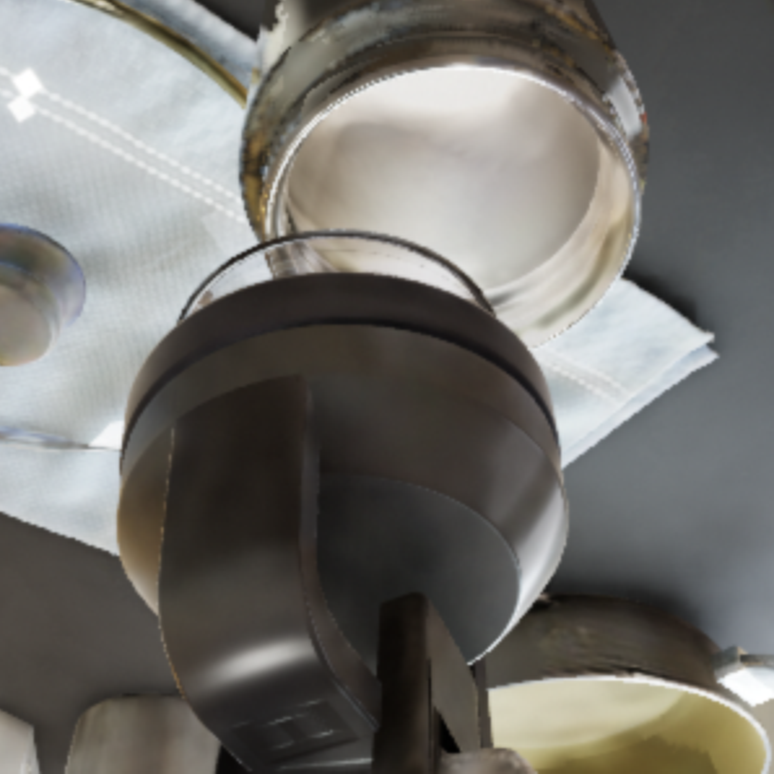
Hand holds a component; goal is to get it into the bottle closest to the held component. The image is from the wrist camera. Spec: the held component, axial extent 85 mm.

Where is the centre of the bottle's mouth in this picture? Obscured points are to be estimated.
[449, 233]

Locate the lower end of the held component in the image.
[337, 362]

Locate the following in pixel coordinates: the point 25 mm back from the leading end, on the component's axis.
[340, 453]

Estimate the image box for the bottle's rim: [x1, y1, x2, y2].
[270, 71, 631, 361]

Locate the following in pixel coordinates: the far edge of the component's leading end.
[348, 474]

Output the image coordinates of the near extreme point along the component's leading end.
[324, 225]

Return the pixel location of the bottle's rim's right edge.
[631, 224]

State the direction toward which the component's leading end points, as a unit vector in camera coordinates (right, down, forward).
[-0.04, -0.57, 0.82]

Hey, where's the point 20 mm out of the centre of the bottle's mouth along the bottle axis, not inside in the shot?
[458, 300]

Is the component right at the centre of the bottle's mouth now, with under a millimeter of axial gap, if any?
No

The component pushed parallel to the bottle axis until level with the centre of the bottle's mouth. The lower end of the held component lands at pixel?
[338, 335]

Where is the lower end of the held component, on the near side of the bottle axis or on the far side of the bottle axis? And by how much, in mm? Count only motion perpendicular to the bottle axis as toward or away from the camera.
25.7 mm to the far side

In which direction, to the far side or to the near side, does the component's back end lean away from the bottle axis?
Near side

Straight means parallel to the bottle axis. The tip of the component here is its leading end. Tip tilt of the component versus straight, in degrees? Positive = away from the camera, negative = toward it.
+3°
